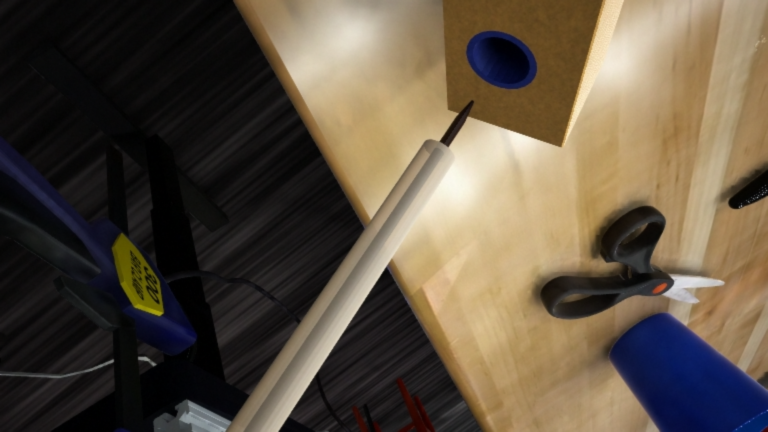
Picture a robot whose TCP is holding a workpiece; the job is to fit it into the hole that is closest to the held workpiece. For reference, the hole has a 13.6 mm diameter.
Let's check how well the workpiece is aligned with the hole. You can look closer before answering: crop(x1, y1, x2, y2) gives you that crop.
crop(410, 30, 610, 230)
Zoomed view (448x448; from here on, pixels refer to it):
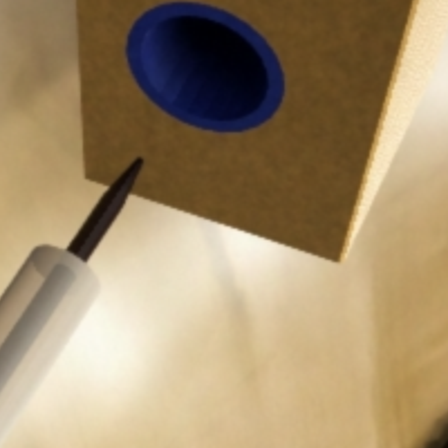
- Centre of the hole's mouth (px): (203, 70)
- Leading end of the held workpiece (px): (140, 160)
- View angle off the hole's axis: 49°
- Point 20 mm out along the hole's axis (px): (117, 217)
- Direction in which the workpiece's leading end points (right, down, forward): [0.53, -0.78, 0.31]
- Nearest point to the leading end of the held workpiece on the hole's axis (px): (178, 113)
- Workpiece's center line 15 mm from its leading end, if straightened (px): (78, 266)
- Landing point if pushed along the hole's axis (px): (163, 119)

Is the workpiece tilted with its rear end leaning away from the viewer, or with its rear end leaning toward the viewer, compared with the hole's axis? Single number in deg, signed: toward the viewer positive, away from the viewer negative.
-2

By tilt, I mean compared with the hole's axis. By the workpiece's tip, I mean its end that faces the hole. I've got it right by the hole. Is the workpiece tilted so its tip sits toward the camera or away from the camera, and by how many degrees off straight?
Tip toward the camera, 2°

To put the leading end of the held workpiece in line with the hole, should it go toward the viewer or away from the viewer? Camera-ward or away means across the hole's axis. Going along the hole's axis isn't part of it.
Toward

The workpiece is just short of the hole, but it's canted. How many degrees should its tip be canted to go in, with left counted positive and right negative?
+3°

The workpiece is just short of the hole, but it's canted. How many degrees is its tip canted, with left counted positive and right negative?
-3°

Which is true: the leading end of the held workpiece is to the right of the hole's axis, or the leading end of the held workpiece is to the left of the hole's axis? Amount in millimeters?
1.0 mm left

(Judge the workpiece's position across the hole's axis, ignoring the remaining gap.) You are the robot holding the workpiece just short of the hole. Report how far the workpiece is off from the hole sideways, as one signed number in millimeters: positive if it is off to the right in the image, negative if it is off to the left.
-1.0 mm
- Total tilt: 4°
